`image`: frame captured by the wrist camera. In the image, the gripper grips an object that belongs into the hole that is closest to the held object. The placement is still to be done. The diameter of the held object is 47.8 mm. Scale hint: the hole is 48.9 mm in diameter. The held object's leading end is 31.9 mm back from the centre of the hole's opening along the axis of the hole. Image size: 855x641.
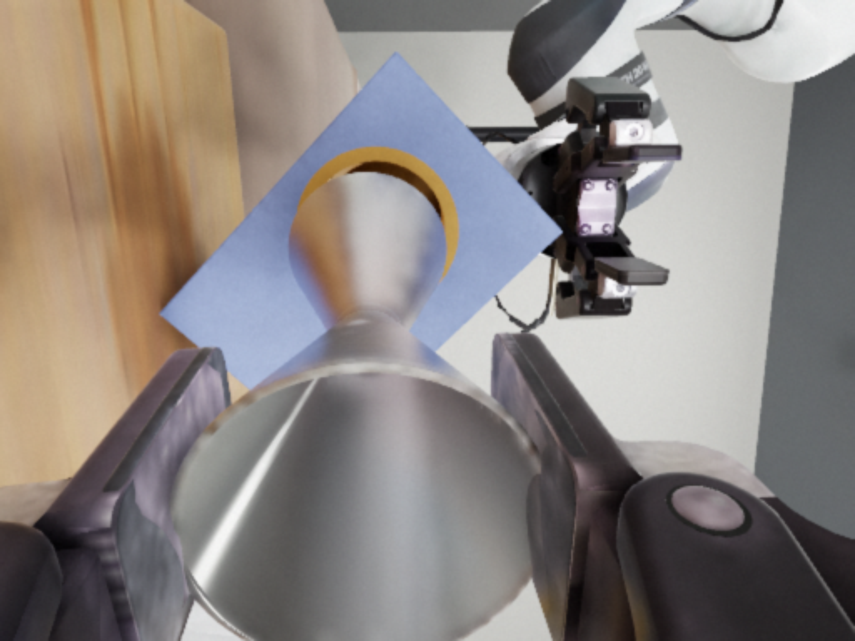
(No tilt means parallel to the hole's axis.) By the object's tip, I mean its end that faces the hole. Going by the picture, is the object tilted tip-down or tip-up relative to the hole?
tip-up

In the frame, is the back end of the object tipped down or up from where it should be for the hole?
down

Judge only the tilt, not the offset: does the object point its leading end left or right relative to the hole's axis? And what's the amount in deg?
left, 4.7 deg

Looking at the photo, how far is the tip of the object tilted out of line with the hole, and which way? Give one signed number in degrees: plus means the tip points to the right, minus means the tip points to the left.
-4.7°

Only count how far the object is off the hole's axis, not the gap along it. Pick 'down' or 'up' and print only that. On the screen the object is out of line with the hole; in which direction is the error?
down

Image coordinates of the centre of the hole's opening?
(377, 231)

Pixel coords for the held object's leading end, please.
(368, 252)

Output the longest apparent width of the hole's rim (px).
139 px

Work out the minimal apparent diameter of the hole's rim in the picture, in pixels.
135 px

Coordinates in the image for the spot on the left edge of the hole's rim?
(309, 232)

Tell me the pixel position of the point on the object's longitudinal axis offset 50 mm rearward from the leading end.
(368, 313)

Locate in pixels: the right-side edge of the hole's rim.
(445, 231)

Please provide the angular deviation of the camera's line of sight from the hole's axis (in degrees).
8.6 deg

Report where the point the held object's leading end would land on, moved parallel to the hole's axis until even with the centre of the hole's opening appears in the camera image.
(376, 237)

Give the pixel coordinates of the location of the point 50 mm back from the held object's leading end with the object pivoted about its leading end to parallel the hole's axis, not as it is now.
(348, 290)
